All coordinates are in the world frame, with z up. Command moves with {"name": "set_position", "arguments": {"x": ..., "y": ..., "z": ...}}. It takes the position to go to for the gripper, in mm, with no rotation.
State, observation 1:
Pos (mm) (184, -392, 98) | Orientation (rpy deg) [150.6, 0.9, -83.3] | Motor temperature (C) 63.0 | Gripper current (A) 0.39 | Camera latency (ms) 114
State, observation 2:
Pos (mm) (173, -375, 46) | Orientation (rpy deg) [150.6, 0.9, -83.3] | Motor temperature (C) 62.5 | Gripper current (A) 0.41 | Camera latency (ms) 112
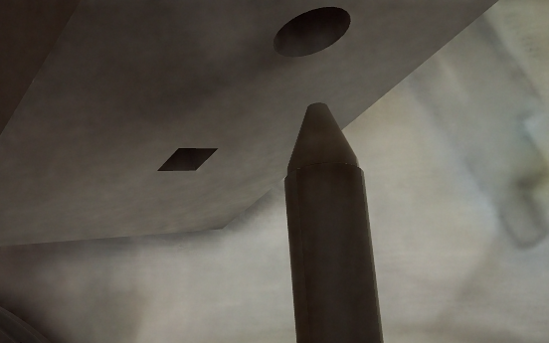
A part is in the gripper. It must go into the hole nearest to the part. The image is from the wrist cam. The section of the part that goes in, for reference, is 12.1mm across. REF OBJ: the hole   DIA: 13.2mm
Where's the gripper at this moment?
(173, -375, 46)
